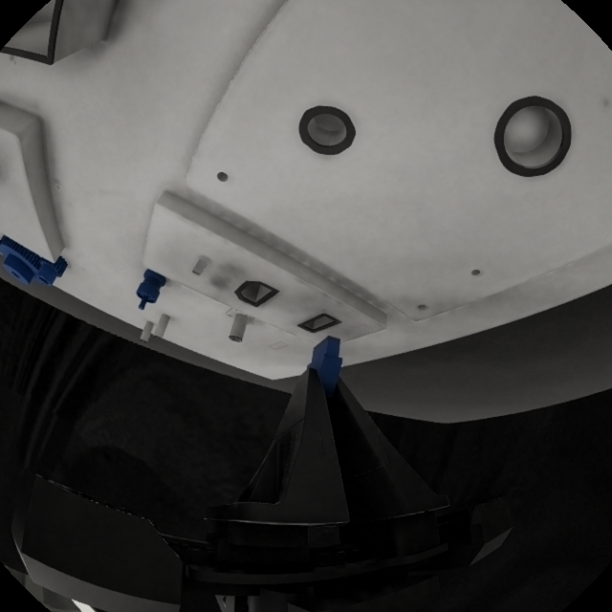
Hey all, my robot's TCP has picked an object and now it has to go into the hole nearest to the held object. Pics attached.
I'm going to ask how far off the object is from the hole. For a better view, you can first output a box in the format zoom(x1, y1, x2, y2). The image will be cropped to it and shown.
zoom(270, 280, 390, 400)
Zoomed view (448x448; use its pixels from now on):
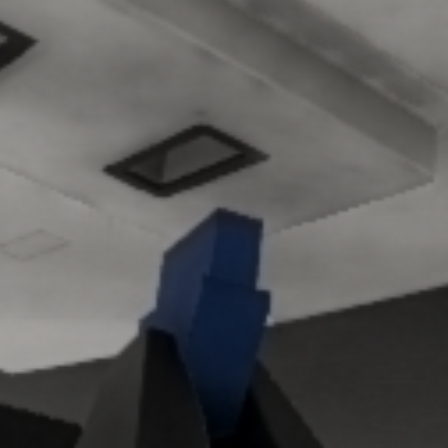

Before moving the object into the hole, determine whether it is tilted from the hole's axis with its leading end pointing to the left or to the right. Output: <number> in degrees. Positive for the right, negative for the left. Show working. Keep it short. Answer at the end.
Leading end at x=211, y=238
10 mm back along its center line: x=202, y=308
If it were straight, that would be at x=200, y=309
The difference has a component of 1.6 px to the right
At about 7.72 px/mm, that's 1.6 / 7.72 = 0.2 mm
Its rear end leans asin(0.2 / 10) = 1° that way, so its leading end points to the left
Final answer: -1

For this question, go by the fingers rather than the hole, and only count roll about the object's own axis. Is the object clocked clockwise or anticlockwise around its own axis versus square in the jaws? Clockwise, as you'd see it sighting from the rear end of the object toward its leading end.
Anticlockwise

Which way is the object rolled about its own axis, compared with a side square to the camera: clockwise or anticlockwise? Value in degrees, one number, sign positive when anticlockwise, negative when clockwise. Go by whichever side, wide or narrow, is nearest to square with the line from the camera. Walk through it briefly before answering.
Across its leading end, its midline runs from x=189, y=231 to x=232, y=244
Square to the camera, that would run from x=187, y=235 to x=235, y=240
So it's rolled about 22° clockwise
Final answer: -22

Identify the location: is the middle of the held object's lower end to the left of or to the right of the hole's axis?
Right

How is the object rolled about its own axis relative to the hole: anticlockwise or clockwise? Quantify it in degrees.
Anticlockwise, 15°

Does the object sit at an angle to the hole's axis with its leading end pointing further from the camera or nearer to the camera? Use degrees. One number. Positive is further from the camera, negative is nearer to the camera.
+2
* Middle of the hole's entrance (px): x=181, y=164
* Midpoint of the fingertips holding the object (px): x=193, y=354
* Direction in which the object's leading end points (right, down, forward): [0.15, -0.85, 0.51]
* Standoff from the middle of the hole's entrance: 10.0 mm
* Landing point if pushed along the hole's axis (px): x=221, y=170
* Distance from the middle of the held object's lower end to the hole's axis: 5.5 mm
